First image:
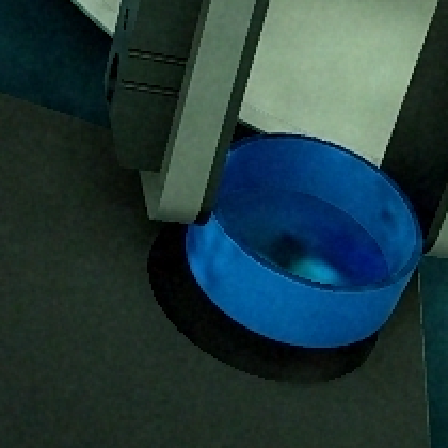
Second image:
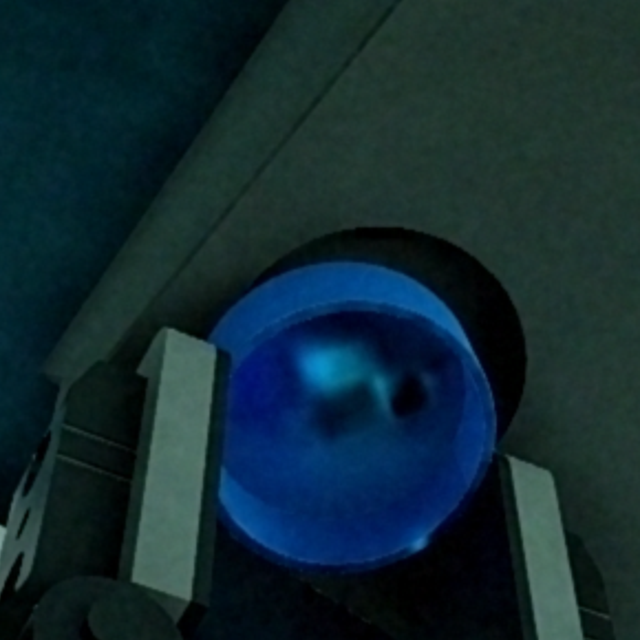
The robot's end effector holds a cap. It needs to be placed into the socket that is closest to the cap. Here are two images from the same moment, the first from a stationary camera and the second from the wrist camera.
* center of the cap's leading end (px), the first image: (292, 263)
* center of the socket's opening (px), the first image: (266, 290)
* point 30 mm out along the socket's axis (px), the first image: (351, 114)
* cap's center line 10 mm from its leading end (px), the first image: (315, 211)
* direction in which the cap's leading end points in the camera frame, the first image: [-0.35, 0.73, 0.59]
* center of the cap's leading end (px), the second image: (335, 394)
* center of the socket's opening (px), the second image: (374, 369)
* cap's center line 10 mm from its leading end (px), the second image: (347, 437)
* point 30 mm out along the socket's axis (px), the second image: (396, 516)
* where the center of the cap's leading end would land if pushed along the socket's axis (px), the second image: (333, 383)
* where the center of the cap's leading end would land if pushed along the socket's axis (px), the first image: (285, 277)
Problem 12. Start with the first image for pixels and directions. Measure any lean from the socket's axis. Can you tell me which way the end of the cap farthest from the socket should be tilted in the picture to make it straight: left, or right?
Right
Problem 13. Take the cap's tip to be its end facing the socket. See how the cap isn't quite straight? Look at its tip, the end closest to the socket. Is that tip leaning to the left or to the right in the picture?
Right
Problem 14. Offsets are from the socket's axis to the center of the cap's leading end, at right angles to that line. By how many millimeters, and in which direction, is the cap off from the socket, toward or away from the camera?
4.3 mm away from the camera
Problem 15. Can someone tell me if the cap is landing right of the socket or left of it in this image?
It's landing right of it.
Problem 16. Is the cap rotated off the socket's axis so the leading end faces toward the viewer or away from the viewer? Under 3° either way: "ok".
away
